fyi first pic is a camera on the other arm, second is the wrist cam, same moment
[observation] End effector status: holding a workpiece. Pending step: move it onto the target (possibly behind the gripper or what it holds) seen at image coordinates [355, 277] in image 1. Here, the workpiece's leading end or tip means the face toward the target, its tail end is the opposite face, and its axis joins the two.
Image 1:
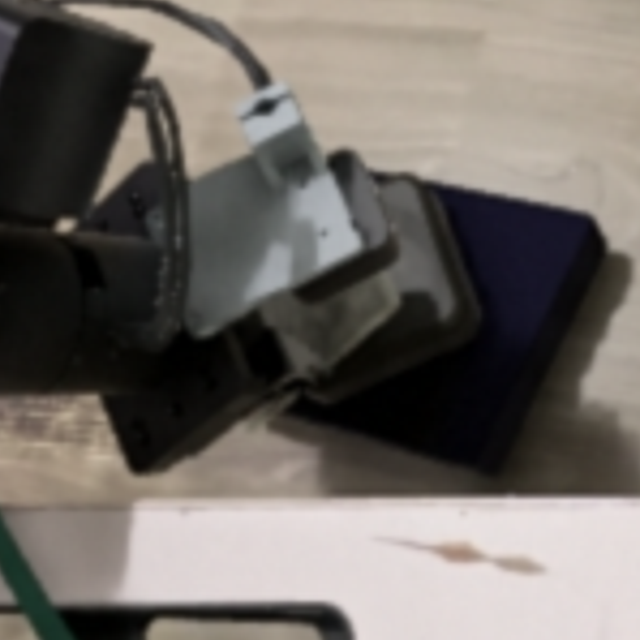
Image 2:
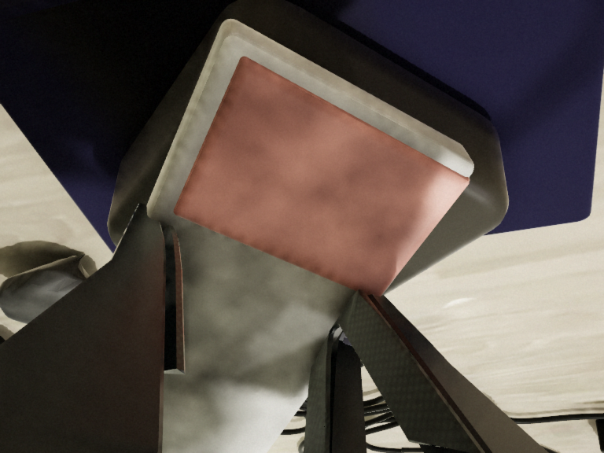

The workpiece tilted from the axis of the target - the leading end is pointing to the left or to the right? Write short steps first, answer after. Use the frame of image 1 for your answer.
Leading end at (302,320)
10 mm back along its center line: (287,321)
If it were straight, that would be at (294,315)
The difference has a component of 7.7 px to the left
At about 2.2 px/mm, that's 7.7 / 2.2 = 3.5 mm
Its tail end leans asin(3.5 / 10) = 20° that way, so its leading end points to the right
=> right

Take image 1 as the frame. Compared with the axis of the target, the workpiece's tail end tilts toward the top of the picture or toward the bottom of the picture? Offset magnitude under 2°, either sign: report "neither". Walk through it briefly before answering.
Leading end at (302,320)
10 mm back along its center line: (287,321)
If it were straight, that would be at (294,315)
The difference has a component of 5.0 px toward the bottom of the picture
At about 2.33 px/mm, that's 5.0 / 2.33 = 2.1 mm
Its tail end leans asin(2.1 / 10) = 12° that way, so its leading end points toward the top of the picture
=> down

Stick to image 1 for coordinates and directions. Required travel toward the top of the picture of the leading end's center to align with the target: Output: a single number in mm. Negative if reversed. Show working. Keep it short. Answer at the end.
Leading end at (302,320), target at (355,277)
Gap along the axis ≈ 33.2 mm
Pushed straight on, it lands at (330,337)
Its miss has a component of 59.2 px toward the bottom of the picture
Scale that way ≈ 2.17 px/mm
Offset = 59.2 / 2.17 = 27.3 mm
=> 27.3

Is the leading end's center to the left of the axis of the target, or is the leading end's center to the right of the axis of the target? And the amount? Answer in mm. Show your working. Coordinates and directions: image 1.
Leading end at (302,320), target at (355,277)
Gap along the axis ≈ 33.2 mm
Pushed straight on, it lands at (330,337)
Its miss has a component of 22.3 px to the left
Scale that way ≈ 2.1 px/mm
Offset = 22.3 / 2.1 = 10.6 mm
=> left, 10.6 mm
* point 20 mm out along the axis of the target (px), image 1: (340,265)
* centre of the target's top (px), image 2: (296,231)
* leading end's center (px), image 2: (248,284)
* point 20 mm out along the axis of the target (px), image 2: (291,297)
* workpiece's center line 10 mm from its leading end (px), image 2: (250,315)
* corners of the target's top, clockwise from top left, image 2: (241,66), (526,210), (330,331), (97,248)
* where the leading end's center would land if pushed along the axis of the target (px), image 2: (263,160)
